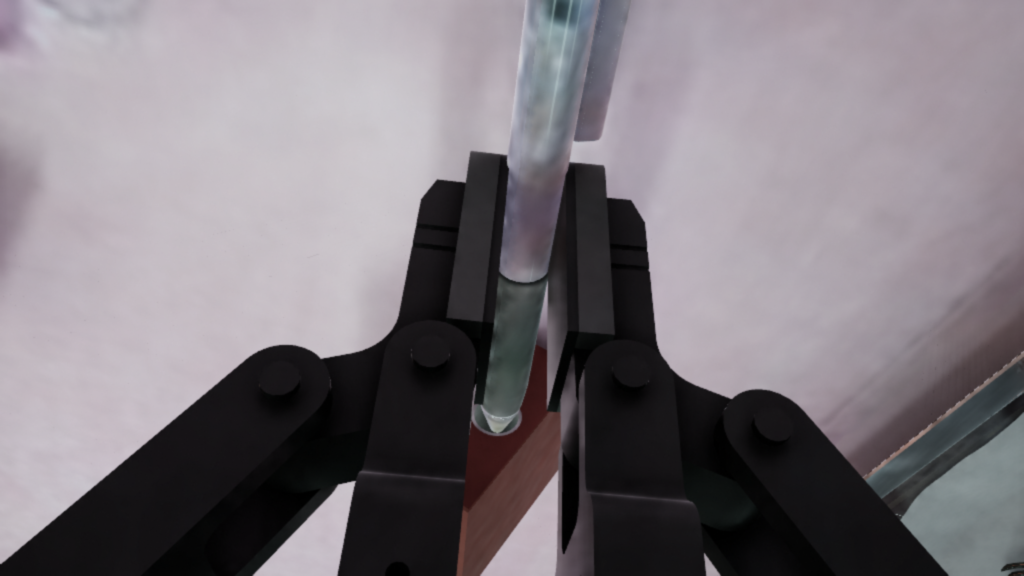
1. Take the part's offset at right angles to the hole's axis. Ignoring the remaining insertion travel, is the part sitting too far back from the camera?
No.

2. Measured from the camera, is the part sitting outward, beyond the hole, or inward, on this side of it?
Inward

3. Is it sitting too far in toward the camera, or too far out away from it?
Too far in toward the camera

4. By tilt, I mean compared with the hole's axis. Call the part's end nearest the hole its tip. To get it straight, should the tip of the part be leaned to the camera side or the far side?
Lean it 4.4° to the camera side.
